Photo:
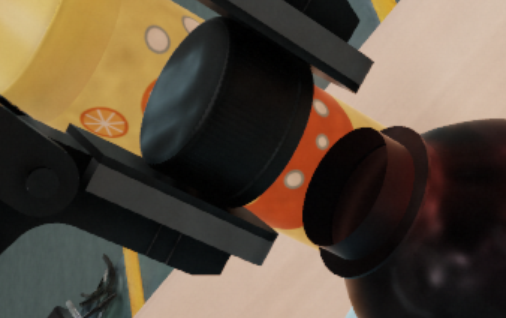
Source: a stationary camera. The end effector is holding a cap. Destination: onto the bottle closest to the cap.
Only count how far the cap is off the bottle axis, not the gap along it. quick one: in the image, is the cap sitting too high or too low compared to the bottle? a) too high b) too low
a

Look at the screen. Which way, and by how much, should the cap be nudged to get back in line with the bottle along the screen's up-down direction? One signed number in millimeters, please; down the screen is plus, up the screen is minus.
+1.9 mm

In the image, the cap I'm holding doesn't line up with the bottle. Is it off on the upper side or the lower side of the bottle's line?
upper

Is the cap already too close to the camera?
No

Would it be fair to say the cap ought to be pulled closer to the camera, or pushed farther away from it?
pulled

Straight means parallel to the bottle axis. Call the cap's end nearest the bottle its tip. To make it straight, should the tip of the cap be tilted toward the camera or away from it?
The tip should be tilted 2° away from the camera.
